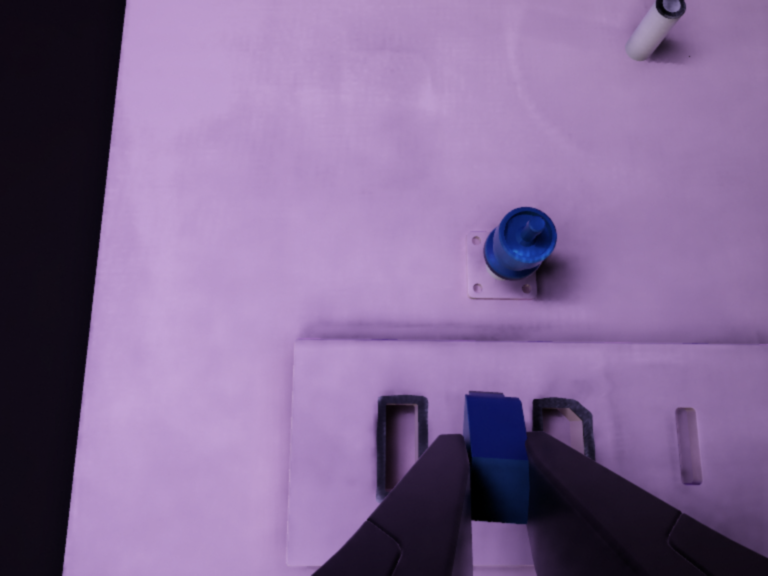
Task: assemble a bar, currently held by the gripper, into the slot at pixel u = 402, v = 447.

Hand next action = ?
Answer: Swing the bar's back end 5.9 degrees right and 16.1 degrees up in the image, pivoting on its leading end. Twist it 2.5 degrees counterclockwise, as seen from its back end. Move the bar 13.8 mm left and 1.9 mm down in the image. Then push it straight in.
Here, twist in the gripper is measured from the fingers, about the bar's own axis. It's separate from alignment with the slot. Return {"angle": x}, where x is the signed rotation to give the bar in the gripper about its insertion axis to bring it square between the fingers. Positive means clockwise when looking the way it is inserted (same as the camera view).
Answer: {"angle": -5.8}
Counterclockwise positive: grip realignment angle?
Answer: +5.8°
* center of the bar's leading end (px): (483, 439)
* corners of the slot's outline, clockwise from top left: (385, 403), (418, 403), (419, 492), (384, 492)
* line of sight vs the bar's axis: 17.5 degrees
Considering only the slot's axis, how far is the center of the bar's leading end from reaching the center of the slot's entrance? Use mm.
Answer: Hard to tell when looking along the axis: about 12 to 27 mm. A side view would settle it.
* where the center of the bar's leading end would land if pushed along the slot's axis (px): (462, 438)
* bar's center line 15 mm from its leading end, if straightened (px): (500, 440)
